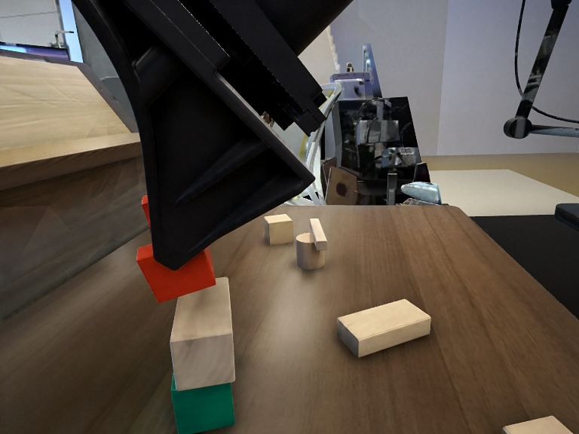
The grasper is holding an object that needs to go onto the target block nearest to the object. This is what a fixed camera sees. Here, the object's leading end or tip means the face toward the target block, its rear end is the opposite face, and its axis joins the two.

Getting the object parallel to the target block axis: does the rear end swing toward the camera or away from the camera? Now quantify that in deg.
16 deg away
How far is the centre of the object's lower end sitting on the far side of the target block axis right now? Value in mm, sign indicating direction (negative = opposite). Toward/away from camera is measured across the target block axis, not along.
14.1
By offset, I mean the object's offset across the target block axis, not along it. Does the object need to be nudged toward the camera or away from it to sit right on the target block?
Toward it
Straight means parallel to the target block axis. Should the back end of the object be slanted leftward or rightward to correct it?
It should be slanted rightward.
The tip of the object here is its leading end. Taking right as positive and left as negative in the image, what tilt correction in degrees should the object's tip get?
-12°
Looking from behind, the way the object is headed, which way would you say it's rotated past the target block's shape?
Counterclockwise.
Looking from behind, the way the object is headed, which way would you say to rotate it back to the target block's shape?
Clockwise.
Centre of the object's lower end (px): [184, 257]
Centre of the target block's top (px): [203, 303]
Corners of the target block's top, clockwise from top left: [180, 281], [228, 275], [232, 332], [168, 341]
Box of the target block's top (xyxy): [168, 275, 232, 341]
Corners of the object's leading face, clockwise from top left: [159, 235], [205, 221], [216, 285], [157, 304]
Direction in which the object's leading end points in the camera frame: [0.16, 0.80, 0.58]
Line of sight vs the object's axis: 54 deg
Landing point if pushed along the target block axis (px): [189, 293]
